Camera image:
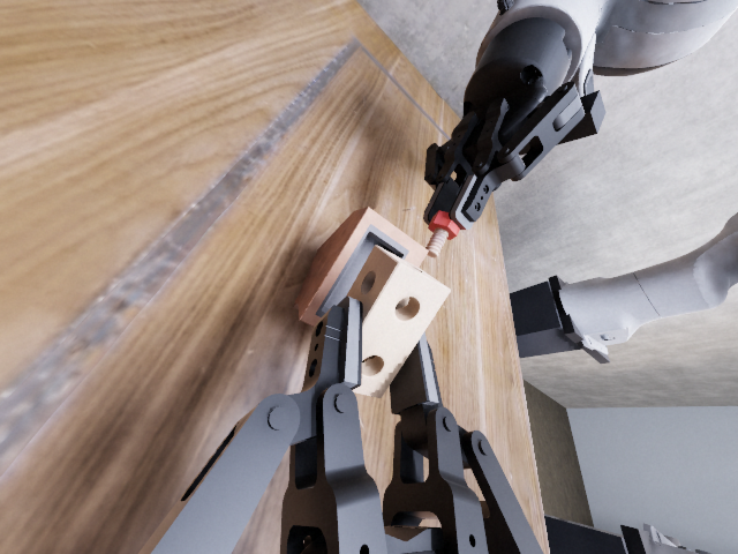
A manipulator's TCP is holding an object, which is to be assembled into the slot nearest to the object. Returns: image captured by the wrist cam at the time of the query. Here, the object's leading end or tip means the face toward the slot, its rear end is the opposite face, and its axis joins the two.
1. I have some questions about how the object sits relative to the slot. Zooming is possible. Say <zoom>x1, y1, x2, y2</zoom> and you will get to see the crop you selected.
<zoom>260, 210, 460, 410</zoom>
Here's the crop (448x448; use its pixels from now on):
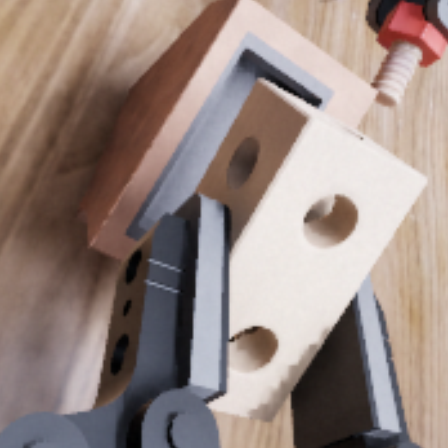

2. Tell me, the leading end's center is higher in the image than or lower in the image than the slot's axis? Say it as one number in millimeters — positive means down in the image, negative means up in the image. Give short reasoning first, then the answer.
Leading end at (244, 216), slot at (233, 160)
Gap along the axis ≈ 39.1 mm
Pushed straight in, it lands at (207, 178)
Its miss has a component of 16.3 px down in the image
Scale that way ≈ 3.19 px/mm
Offset = 16.3 / 3.19 = 5.1 mm
Answer: 5.1

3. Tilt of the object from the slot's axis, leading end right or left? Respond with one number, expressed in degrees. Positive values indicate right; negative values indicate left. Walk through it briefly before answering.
Leading end at (244, 216)
20 mm back along its center line: (272, 261)
If it were straight, that would be at (273, 245)
The difference has a component of 0.4 px right
At about 4.59 px/mm, that's 0.4 / 4.59 = 0.1 mm
Its rear end leans asin(0.1 / 20) = 0° that way
Answer: 0

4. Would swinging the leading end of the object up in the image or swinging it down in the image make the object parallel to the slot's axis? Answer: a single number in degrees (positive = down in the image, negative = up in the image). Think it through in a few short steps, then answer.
Leading end at (244, 216)
20 mm back along its center line: (272, 261)
If it were straight, that would be at (273, 245)
The difference has a component of 16.4 px down in the image
At about 4.61 px/mm, that's 16.4 / 4.61 = 3.6 mm
Its rear end leans asin(3.6 / 20) = 10° that way, so its leading end points up in the image
Answer: 10

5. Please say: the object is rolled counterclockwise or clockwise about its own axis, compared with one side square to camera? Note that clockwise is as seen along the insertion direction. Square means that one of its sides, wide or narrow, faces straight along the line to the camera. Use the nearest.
counterclockwise

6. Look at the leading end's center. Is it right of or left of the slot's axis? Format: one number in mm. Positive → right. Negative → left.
-8.2

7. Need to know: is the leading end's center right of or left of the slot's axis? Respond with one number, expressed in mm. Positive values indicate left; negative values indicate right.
8.2

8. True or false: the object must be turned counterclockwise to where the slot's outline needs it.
False

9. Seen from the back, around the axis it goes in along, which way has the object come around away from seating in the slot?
Counterclockwise

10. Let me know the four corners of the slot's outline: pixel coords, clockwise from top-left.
(246, 46), (323, 100), (221, 268), (137, 225)

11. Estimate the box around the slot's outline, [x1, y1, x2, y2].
[137, 46, 323, 268]

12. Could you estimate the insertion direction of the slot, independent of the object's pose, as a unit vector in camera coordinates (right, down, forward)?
[-0.29, -0.18, 0.94]

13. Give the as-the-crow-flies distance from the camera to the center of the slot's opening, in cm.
17.0 cm

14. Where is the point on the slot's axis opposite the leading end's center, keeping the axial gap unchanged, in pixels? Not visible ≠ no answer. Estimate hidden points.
(277, 193)
